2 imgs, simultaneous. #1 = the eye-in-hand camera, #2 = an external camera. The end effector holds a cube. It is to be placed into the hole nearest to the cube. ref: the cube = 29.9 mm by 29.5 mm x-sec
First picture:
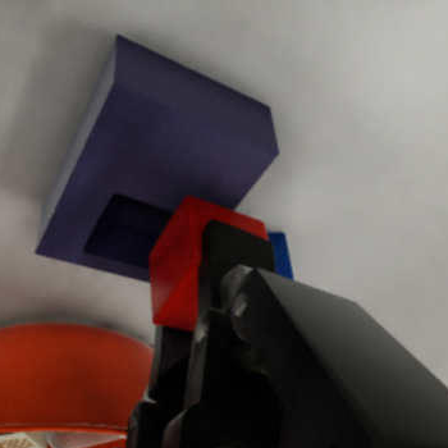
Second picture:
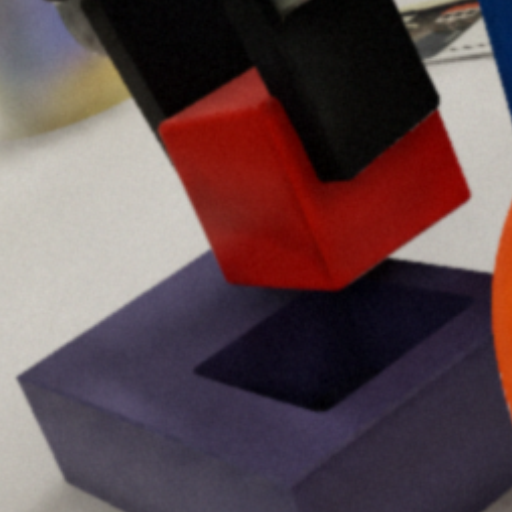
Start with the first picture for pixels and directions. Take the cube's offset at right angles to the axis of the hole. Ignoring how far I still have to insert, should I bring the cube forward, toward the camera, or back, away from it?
I should bring it back.
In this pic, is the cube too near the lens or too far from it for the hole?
Too near
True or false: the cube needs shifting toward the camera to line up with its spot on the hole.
False
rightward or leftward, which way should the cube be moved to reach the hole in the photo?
leftward
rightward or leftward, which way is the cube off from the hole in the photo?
rightward
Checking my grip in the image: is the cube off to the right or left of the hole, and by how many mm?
Right, 21.4 mm
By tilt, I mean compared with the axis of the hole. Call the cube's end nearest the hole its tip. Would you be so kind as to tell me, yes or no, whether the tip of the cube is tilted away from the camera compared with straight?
Yes
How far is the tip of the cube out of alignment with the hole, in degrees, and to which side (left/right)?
2.6 degrees, left
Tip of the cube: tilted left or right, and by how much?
Left by 2.6°
